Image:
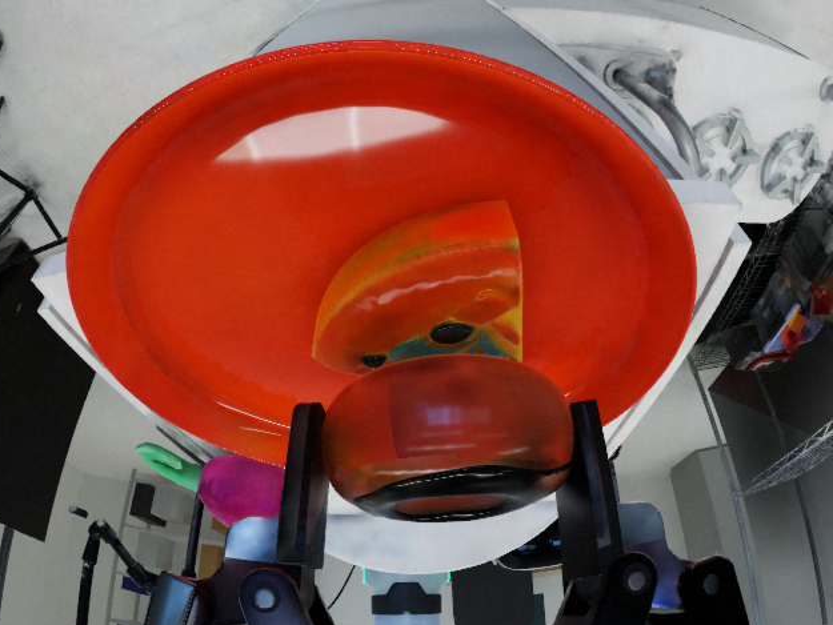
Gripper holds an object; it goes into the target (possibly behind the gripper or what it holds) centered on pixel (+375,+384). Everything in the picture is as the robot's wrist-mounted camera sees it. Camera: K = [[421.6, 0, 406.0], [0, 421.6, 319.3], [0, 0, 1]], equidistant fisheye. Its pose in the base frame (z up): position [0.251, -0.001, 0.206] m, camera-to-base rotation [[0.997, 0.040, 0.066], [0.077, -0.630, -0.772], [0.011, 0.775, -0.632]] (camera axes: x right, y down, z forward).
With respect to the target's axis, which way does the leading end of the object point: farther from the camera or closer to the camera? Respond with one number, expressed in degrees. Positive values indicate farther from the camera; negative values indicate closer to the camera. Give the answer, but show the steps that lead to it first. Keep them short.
If it were straight, the object would be seen about 63° from end-on
It's seen about 65° from end-on
Its rear end leans 65 - 63 = 2° farther from the camera, so its leading end points closer to the camera
Answer: -2
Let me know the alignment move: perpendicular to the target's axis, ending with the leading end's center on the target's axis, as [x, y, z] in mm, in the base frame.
[-17.7, -11.0, 0.0]
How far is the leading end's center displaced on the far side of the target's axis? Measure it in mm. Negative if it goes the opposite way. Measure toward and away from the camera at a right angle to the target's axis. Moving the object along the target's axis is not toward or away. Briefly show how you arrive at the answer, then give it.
Leading end at [444, 406], target at [375, 384]
Gap along the axis ≈ 12.4 mm
Pushed straight in, it lands at [441, 365]
Its miss has a component of 17.6 px closer to the camera
Scale that way ≈ 1.87 px/mm
Offset = 17.6 / 1.87 = 9.4 mm
Answer: -9.4
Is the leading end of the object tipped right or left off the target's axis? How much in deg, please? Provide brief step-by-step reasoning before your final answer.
Leading end at [444, 406]
20 mm back along its center line: [447, 482]
If it were straight, that would be at [448, 481]
The difference has a component of 0.6 px left
At about 4.26 px/mm, that's 0.6 / 4.26 = 0.1 mm
Its rear end leans asin(0.1 / 20) = 0° that way
Answer: 0 deg
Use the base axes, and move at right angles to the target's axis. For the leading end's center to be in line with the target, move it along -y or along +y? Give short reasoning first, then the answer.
Move right ≈ -18.6 mm, along [1.00, 0.09, 0.00]
Move farther from the camera ≈ 9.4 mm, along [0.09, -1.00, 0.00]
y: -18.6 × 0.09 + 9.4 × -1.0 = -11.1 mm
Answer: -y
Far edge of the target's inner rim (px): [389, 478]
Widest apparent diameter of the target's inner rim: 612 px
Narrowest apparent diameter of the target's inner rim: 421 px
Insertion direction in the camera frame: [-0.01, -0.78, 0.63]
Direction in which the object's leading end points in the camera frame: [0.00, -0.80, 0.61]
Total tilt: 2 deg
